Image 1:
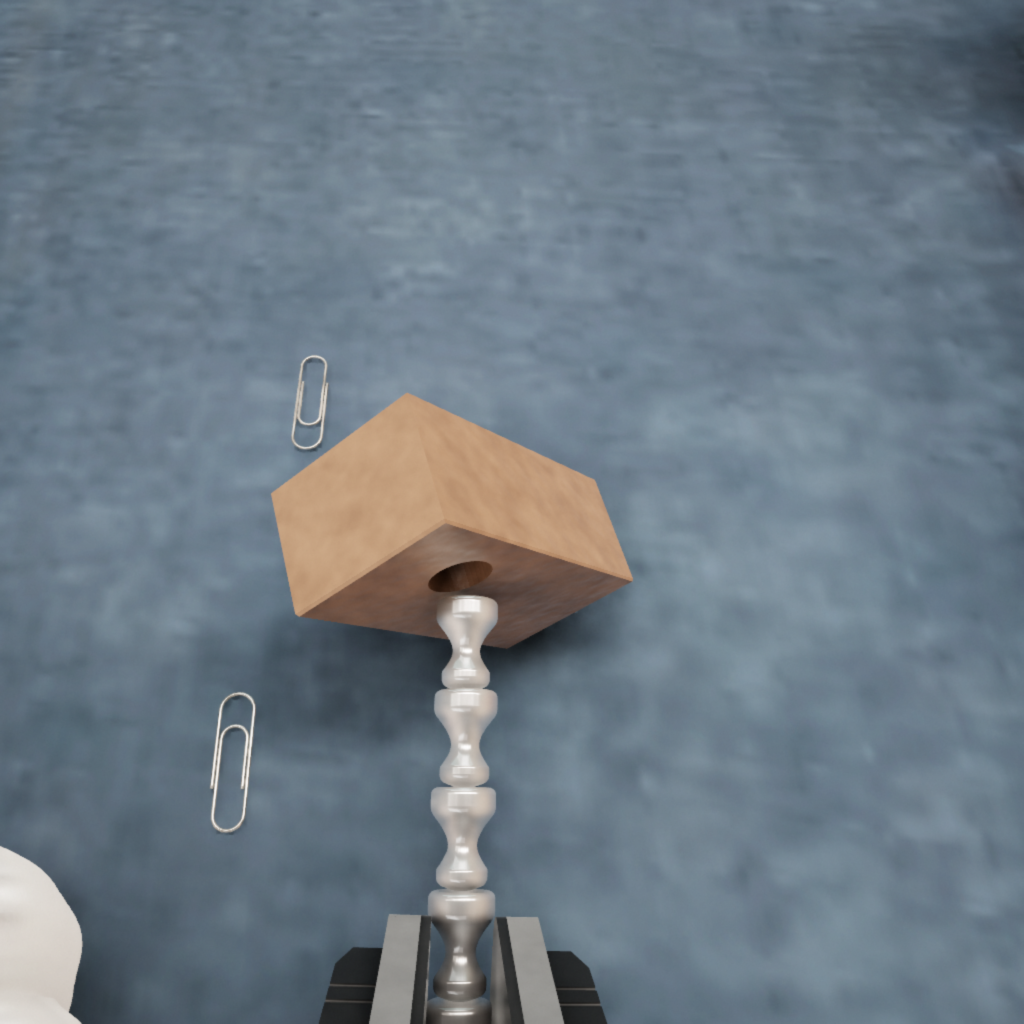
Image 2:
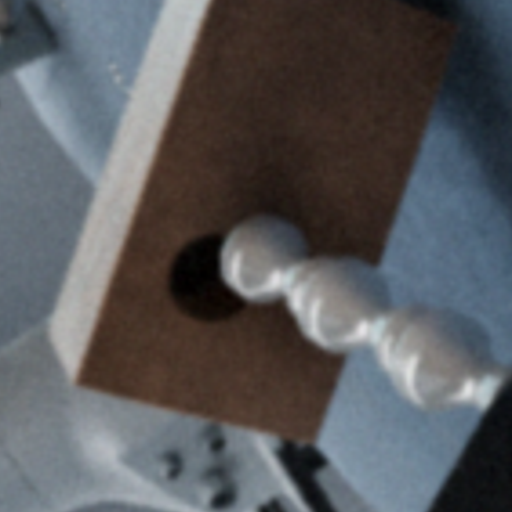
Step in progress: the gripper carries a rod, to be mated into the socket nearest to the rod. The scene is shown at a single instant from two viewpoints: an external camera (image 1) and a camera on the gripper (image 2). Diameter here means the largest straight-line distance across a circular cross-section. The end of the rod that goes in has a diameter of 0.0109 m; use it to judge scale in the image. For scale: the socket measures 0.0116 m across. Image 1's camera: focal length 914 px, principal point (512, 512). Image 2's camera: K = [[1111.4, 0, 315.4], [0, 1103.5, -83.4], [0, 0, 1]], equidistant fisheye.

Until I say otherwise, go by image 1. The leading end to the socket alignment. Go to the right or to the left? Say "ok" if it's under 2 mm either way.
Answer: ok
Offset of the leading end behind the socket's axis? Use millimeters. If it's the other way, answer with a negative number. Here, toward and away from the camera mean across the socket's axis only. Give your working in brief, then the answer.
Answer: Image 1: leading end at (467, 600), socket at (460, 577)
Image 2: leading end at (254, 253), socket at (213, 278)
Let g be the gap along the axis, d the offset away from image 1's camera, and s the offset to the right in image 1
s ≈ 0.0 mm
In image 1 it looks 4.4 mm out along the axis: 0.92 g + 0.39 d = 4.4
In image 2 it looks -5.8 mm across the axis (down is positive): -0.98 d - 0.19 s = -5.8
Solving: g = 2.3 mm, d = 5.9 mm
Answer: +5.9
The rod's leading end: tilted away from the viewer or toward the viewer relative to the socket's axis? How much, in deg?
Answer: Toward, 8°
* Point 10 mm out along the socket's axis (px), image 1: (475, 629)
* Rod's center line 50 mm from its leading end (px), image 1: (460, 902)
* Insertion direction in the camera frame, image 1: [-0.28, -0.86, 0.43]
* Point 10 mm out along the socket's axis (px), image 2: (236, 297)
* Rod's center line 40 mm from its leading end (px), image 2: (483, 379)
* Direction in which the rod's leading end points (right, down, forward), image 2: [-0.60, -0.09, 0.79]
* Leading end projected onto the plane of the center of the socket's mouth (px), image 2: (249, 249)
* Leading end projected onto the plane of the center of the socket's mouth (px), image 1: (464, 589)
